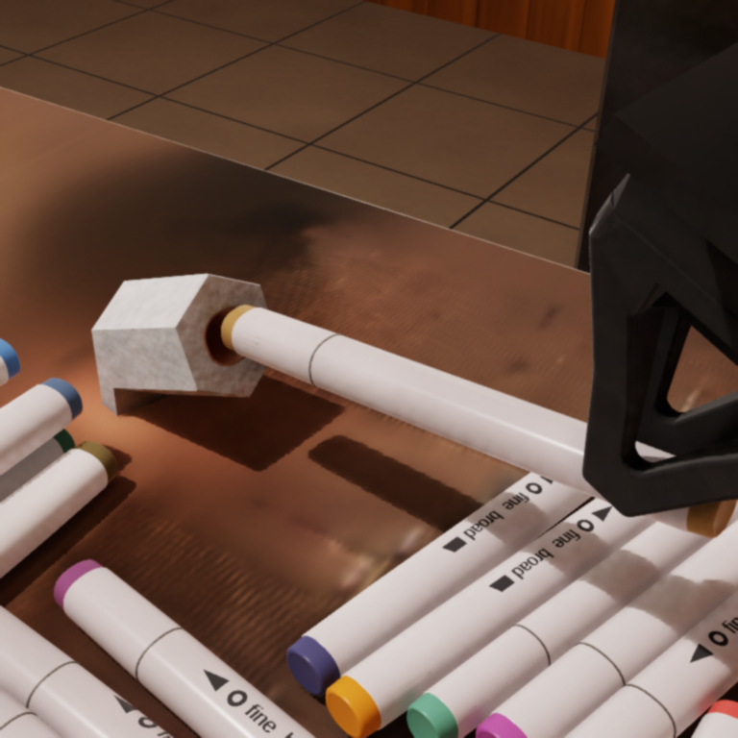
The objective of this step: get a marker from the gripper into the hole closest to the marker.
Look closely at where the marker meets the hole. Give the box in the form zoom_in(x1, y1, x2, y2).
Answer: zoom_in(130, 200, 360, 430)
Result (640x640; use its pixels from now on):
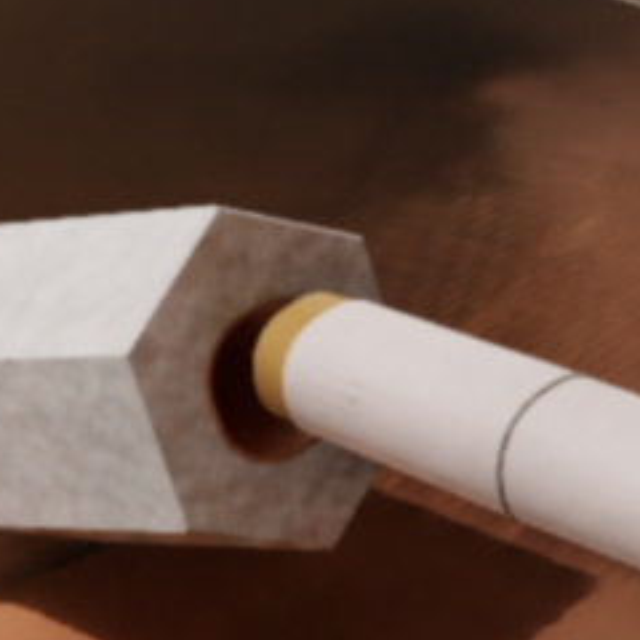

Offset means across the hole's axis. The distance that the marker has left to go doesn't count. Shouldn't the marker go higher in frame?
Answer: No

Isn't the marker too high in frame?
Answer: Yes

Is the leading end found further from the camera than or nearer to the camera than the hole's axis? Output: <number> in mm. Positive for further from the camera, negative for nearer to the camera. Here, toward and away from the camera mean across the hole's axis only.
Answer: -1.7

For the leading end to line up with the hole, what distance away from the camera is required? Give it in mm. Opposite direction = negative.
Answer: 1.7

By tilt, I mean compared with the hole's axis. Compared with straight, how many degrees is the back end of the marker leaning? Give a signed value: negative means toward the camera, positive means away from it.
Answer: +8°

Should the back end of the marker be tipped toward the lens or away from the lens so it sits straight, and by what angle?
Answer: Toward the lens, 8°

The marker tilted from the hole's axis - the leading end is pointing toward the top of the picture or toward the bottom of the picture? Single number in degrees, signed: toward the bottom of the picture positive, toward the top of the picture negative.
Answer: -17

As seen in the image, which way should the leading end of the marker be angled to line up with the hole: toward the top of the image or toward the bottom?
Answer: bottom

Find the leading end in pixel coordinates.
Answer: (297, 351)

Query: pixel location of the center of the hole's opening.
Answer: (277, 380)

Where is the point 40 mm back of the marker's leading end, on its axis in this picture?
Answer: (583, 459)

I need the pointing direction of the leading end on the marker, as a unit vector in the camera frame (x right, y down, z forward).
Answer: [-0.77, -0.29, 0.57]

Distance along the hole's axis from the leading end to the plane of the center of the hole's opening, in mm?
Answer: 5.9 mm

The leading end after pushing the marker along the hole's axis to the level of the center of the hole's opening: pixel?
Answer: (263, 352)
